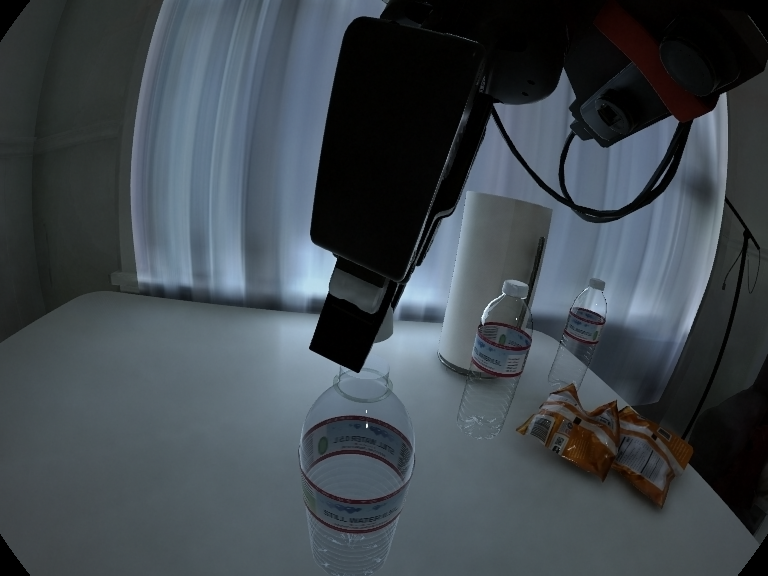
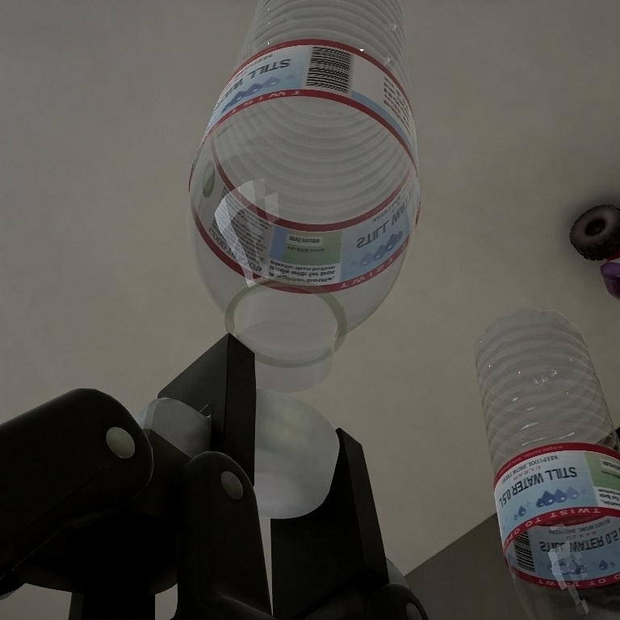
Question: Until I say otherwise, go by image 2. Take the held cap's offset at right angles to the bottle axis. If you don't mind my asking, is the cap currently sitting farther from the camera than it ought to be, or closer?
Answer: farther
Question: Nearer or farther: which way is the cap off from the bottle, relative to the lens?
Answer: Farther
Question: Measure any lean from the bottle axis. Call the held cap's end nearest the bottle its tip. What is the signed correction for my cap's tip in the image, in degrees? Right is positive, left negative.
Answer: -7°
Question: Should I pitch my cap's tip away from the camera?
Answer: Yes.
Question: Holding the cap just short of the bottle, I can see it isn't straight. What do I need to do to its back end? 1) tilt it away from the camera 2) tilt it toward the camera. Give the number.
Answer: 2
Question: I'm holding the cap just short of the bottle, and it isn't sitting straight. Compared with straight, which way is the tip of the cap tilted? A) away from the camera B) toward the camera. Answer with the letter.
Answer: B
